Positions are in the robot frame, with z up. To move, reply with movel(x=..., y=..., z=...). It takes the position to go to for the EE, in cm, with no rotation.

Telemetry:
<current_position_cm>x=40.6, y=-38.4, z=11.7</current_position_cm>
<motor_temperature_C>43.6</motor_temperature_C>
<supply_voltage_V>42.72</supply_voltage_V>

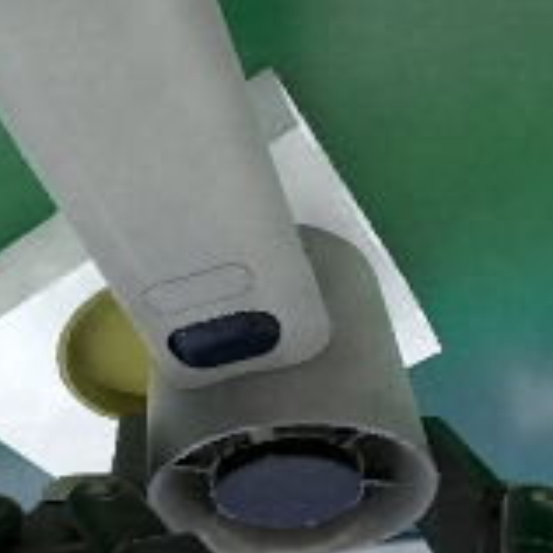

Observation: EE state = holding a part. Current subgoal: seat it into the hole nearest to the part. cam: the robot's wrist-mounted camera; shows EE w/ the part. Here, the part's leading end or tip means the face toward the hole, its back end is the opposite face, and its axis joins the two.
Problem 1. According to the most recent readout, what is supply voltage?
42.72 V

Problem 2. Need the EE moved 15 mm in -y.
movel(x=40.6, y=-39.9, z=11.7)
